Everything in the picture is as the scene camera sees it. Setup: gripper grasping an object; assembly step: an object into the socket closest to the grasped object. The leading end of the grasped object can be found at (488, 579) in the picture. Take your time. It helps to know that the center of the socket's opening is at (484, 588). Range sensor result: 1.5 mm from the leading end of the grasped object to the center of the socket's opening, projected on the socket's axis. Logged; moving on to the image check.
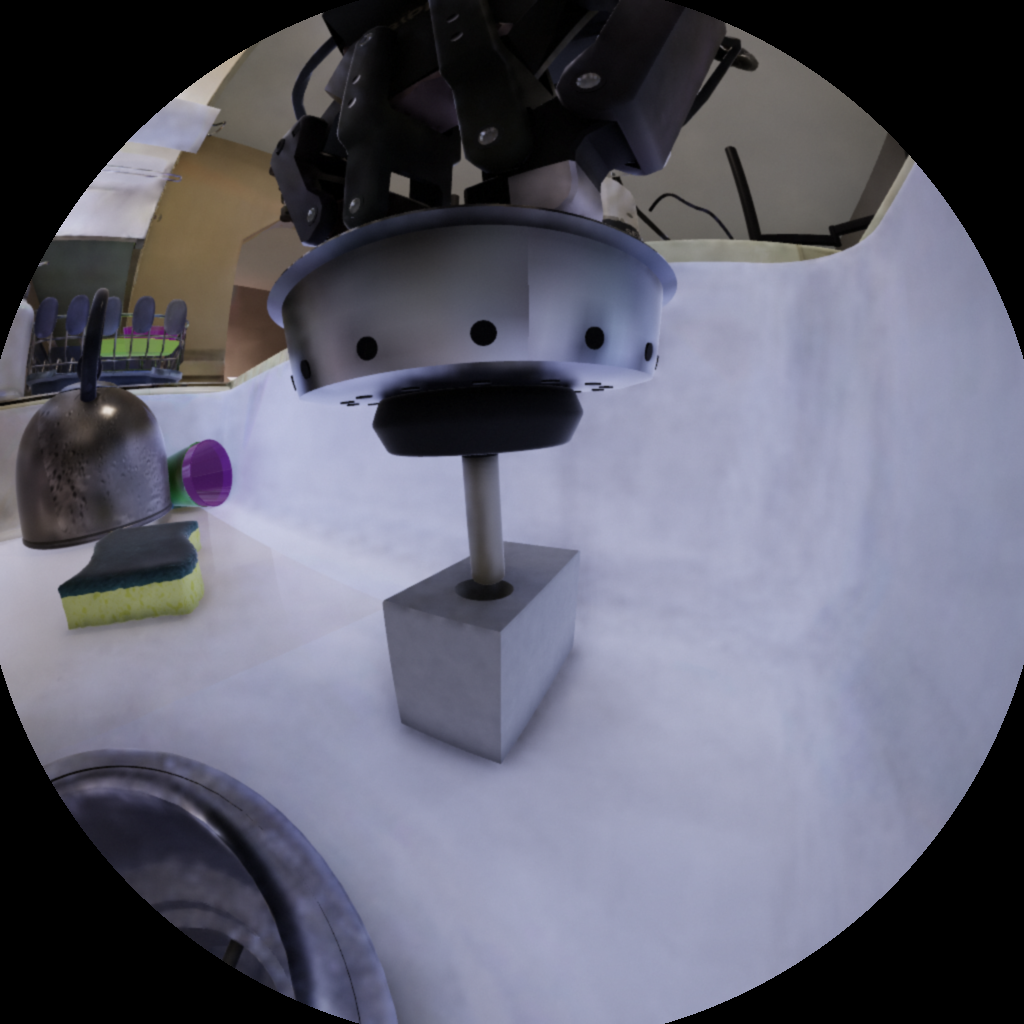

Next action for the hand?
Swing the object's tail end 4° right and 5° away from the camera, pivoting on its lower end. Then slide it straight in.
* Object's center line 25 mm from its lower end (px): (481, 473)
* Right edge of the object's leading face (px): (505, 578)
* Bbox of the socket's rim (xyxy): [454, 578, 513, 600]
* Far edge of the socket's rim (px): (484, 578)
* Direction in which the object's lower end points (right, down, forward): [0.05, 0.96, 0.27]
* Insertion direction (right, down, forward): [-0.01, 0.98, 0.18]
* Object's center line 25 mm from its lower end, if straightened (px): (488, 472)
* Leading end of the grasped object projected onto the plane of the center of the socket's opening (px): (488, 585)
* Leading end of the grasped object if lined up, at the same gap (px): (483, 582)
